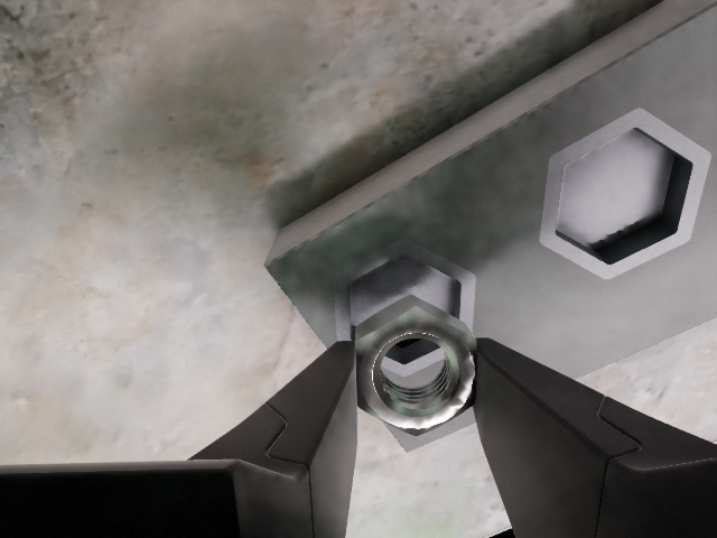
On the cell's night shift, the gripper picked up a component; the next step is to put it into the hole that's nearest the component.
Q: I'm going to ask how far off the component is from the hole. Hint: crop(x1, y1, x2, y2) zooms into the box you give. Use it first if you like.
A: crop(240, 180, 530, 470)
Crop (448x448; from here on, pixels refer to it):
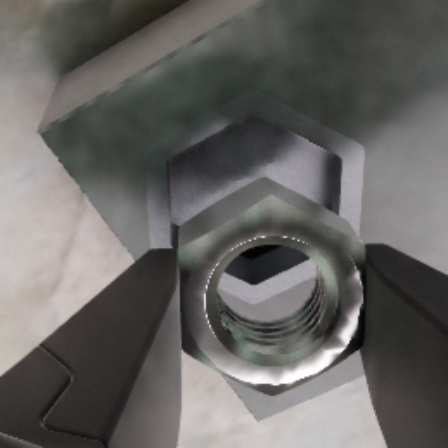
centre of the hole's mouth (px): [253, 203]
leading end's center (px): [263, 268]
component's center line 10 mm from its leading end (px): [270, 294]
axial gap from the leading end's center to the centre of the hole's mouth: 17.5 mm
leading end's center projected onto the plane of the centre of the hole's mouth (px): [255, 204]
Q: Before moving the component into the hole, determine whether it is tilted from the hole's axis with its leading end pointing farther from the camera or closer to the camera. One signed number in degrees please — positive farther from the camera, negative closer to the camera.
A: 15.0
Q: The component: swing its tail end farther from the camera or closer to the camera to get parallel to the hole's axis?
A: farther
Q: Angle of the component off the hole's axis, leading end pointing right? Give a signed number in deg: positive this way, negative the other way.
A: -2.9
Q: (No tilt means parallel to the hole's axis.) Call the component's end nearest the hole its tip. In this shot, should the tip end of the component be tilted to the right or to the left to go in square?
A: It should be tilted to the right.
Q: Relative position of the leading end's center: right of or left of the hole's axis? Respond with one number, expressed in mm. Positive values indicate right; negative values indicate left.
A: 0.3
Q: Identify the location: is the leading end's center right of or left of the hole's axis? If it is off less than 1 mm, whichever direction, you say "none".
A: none
